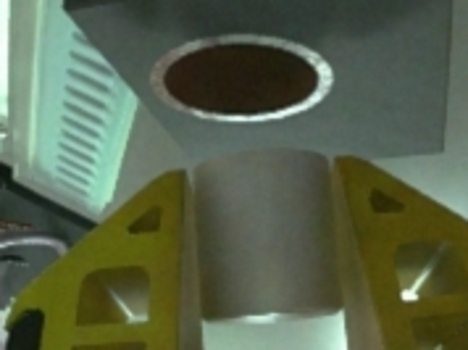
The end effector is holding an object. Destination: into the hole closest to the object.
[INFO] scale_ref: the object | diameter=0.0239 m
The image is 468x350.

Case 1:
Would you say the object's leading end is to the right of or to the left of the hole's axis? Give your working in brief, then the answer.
Leading end at [261, 169], hole at [241, 83]
Gap along the axis ≈ 15.2 mm
Pushed straight in, it lands at [260, 91]
Its miss has a component of 18.6 px to the right
Scale that way ≈ 5.53 px/mm
Offset = 18.6 / 5.53 = 3.4 mm
Answer: Right
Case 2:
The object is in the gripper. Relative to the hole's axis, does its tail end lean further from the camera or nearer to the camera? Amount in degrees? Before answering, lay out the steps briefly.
If it were straight, the object would be seen about 69° from end-on
It's seen about 74° from end-on
Its tail end leans 74 - 69 = 5° further from the camera, so its leading end points nearer to the camera
Answer: 5° further
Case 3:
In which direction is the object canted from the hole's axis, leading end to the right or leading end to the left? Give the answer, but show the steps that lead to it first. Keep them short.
Leading end at [261, 169]
20 mm back along its center line: [270, 283]
If it were straight, that would be at [263, 282]
The difference has a component of 7.3 px to the right
At about 5.99 px/mm, that's 7.3 / 5.99 = 1.2 mm
Its tail end leans asin(1.2 / 20) = 3° that way, so its leading end points to the left
Answer: Left
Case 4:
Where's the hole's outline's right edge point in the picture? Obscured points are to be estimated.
[319, 82]
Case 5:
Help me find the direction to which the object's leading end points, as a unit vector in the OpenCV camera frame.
[-0.09, -0.96, 0.25]
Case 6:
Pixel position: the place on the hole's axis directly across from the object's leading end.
[241, 162]
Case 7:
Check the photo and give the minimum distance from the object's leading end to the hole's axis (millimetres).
4.7
